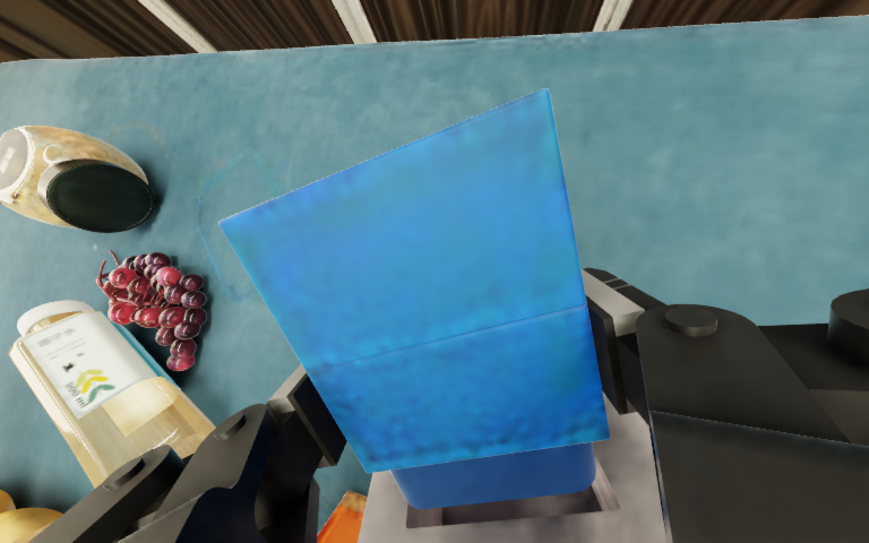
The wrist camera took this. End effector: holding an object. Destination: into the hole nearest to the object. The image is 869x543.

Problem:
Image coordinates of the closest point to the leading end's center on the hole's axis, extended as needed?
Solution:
(485, 409)
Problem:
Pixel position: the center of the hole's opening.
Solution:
(489, 419)
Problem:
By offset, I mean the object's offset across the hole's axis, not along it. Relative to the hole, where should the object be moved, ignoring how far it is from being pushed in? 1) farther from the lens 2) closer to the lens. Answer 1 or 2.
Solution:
1
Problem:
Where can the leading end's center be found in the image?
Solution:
(484, 412)
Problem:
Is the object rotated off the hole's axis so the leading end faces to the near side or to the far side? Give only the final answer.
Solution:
Near side
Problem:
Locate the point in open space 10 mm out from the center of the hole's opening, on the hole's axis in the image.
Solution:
(483, 404)
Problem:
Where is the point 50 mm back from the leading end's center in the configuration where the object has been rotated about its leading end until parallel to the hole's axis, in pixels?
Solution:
(446, 314)
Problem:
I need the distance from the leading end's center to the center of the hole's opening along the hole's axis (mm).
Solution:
6.4 mm
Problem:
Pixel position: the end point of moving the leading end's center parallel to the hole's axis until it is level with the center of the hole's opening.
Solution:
(488, 422)
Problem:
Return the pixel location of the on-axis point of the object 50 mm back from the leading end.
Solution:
(446, 304)
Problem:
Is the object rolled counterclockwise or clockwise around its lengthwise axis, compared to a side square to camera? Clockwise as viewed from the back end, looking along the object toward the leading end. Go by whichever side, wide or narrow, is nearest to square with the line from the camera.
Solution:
Clockwise
